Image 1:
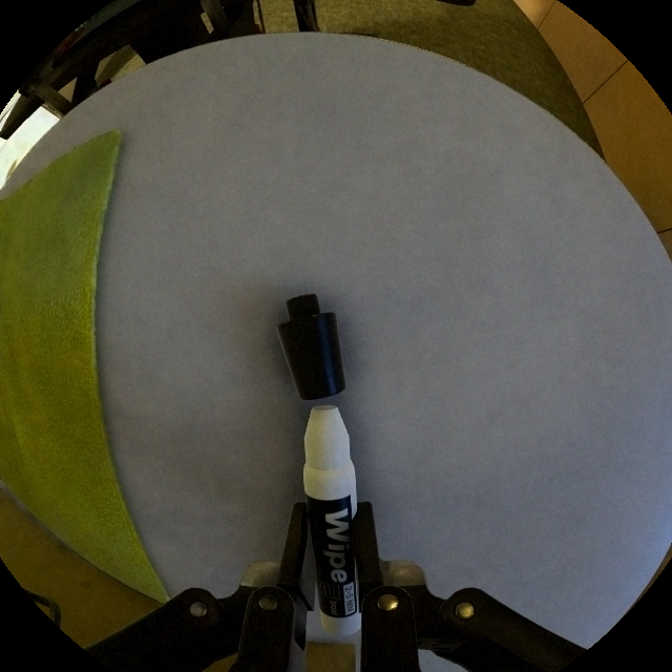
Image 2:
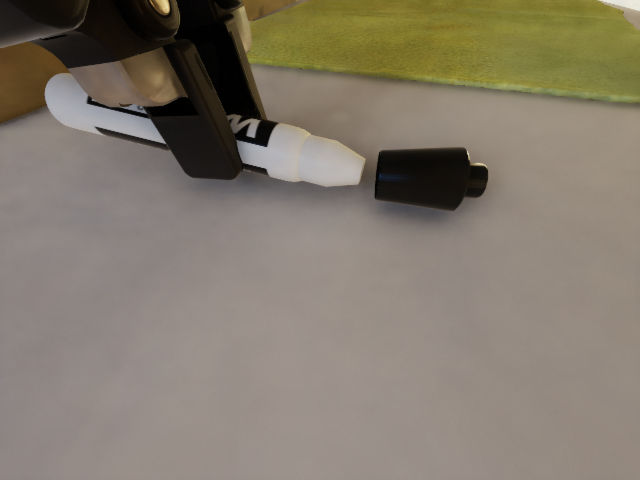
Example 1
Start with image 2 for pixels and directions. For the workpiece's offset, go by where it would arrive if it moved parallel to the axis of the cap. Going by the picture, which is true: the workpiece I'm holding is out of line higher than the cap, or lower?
higher

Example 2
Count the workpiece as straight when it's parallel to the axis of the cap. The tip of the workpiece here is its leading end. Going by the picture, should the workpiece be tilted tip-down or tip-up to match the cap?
tip-up

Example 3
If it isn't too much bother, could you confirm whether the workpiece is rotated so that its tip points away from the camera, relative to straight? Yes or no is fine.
No

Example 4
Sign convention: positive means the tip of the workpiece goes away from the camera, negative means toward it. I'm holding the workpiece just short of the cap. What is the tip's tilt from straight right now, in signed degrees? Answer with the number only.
-4

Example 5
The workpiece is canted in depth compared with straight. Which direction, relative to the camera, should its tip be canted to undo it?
Away from the camera
